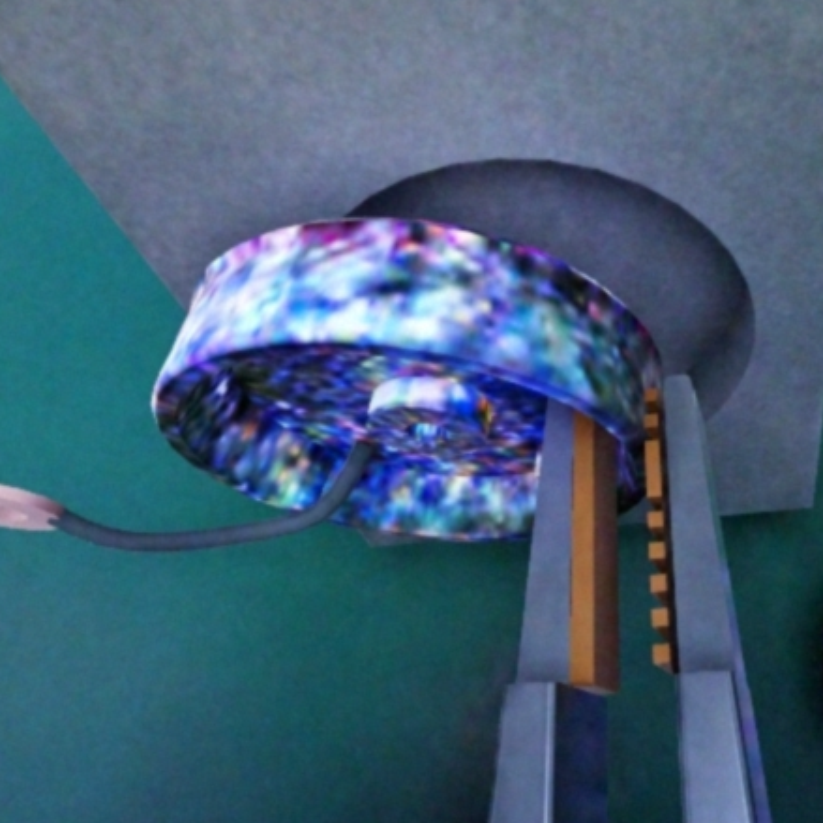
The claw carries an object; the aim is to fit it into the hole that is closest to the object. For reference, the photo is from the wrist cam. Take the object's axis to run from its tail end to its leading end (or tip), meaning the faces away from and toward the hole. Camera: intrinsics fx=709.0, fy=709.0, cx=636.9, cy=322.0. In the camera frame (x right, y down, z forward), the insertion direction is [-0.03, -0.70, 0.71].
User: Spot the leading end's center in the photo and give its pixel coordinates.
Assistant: (443, 358)
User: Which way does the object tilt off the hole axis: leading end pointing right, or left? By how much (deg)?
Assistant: right, 1 degree
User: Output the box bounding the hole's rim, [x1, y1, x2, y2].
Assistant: [302, 159, 755, 472]
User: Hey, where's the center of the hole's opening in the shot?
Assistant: (535, 349)
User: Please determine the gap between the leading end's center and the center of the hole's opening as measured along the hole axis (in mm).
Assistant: 6 mm
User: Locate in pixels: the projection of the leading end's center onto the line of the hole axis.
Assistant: (533, 375)
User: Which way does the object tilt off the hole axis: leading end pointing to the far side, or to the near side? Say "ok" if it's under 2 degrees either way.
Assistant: near side
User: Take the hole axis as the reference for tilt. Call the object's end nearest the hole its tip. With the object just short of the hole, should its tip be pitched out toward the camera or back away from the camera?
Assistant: Back away from the camera
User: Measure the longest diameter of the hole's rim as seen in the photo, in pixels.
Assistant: 453 px
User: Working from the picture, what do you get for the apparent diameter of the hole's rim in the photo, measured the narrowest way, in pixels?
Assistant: 311 px
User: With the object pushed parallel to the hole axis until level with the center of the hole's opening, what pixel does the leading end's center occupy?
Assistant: (449, 331)
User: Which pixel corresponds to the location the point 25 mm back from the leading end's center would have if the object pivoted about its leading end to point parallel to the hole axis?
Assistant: (415, 485)
